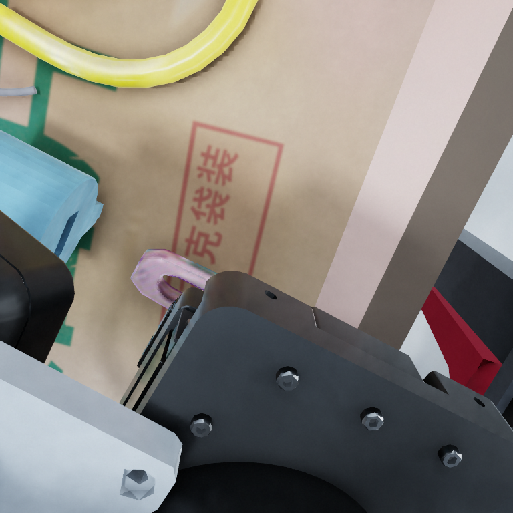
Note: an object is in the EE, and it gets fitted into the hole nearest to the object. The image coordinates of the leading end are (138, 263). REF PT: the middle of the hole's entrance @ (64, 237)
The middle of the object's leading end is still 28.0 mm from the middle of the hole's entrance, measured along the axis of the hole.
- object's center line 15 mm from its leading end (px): (174, 282)
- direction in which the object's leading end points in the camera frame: [-0.87, -0.47, -0.15]
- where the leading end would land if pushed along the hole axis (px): (68, 228)
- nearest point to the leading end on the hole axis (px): (134, 271)
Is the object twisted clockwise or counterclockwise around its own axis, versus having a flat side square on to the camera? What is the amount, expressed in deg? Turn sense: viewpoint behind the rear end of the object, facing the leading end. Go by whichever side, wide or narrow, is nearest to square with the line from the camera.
counterclockwise, 26°
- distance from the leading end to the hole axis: 3.3 mm
